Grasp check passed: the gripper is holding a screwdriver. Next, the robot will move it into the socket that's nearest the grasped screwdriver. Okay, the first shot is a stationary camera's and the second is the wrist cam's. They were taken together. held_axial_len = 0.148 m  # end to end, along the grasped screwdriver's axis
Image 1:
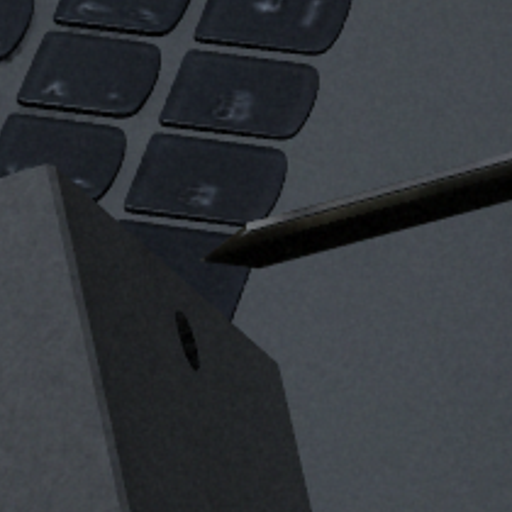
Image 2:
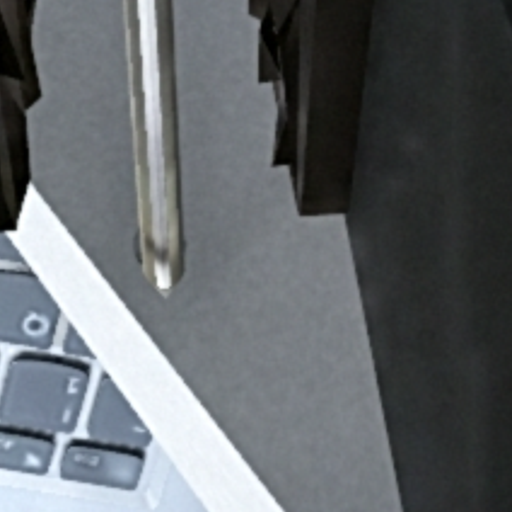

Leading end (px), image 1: (199, 261)
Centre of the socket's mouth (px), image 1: (186, 338)
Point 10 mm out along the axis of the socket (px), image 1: (290, 307)
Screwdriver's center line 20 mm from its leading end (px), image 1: (414, 203)
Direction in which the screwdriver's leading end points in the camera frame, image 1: [-0.96, 0.26, 0.13]
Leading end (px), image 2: (166, 298)
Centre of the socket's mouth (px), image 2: (159, 247)
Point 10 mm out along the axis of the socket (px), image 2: (164, 193)
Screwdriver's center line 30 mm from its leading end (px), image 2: (153, 85)
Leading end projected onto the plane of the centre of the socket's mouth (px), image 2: (164, 320)
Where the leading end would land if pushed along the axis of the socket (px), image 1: (156, 274)

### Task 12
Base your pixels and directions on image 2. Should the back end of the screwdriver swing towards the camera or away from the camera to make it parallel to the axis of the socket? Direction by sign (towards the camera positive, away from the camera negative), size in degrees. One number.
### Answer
5

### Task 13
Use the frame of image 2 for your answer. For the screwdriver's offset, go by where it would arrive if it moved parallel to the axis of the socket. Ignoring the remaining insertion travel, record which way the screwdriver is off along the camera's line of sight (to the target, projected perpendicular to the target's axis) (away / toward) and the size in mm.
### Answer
Toward, 7.8 mm

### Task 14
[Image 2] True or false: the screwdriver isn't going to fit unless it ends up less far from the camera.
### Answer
False

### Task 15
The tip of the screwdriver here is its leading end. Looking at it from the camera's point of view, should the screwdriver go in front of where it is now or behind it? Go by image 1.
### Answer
behind

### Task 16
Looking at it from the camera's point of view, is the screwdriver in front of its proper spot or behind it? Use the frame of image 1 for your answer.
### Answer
front
